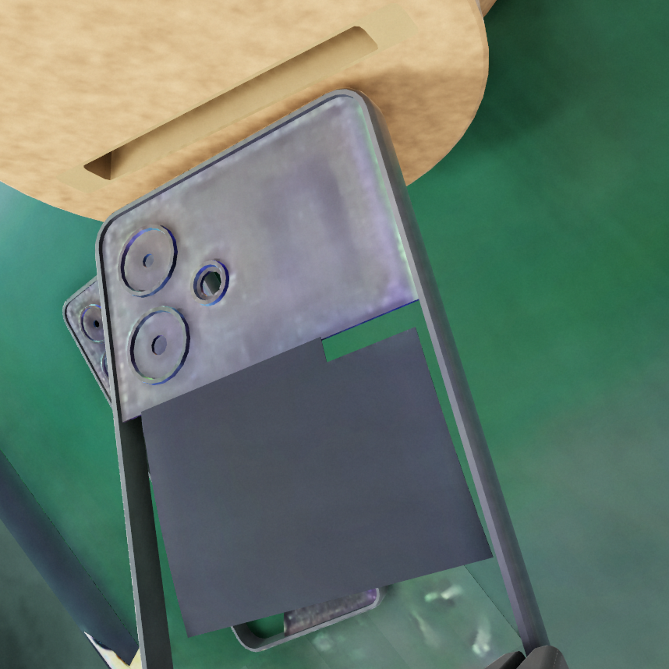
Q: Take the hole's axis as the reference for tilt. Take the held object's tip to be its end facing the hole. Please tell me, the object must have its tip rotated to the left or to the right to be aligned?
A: To the right.

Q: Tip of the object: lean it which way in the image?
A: Right

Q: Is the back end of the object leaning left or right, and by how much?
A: Right, 9°

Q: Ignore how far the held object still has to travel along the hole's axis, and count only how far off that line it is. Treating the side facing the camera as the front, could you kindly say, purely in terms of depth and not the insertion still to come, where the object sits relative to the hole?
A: Behind it

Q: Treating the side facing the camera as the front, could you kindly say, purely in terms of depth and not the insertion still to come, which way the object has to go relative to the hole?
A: Toward the front

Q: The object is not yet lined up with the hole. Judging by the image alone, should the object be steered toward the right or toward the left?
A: Toward the left

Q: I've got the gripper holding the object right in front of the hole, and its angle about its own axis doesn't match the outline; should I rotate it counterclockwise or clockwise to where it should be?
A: Rotate it 3° counterclockwise.

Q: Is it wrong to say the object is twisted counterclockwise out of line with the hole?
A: Yes
